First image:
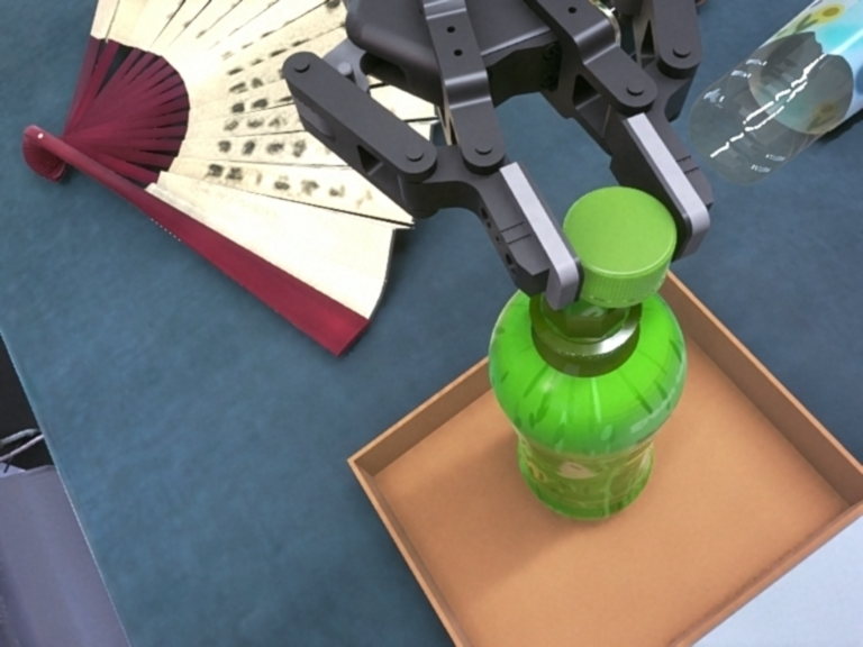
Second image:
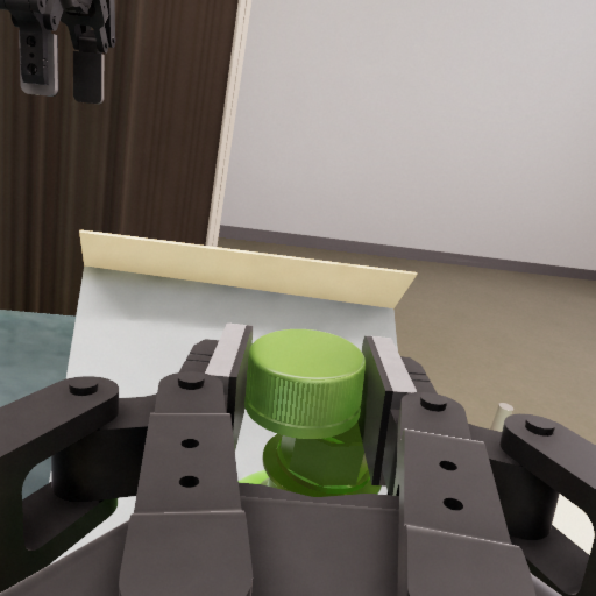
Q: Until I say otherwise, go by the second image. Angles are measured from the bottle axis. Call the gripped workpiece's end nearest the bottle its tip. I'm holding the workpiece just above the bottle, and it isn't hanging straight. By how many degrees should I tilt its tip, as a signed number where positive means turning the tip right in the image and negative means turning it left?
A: -6°

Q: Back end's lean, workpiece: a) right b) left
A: b

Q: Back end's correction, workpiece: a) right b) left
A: a

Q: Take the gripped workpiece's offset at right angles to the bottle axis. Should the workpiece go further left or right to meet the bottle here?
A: right

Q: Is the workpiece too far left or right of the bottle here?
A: left

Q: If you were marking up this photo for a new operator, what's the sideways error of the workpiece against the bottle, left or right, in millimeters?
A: Left, 9 mm

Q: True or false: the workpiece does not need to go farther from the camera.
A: False
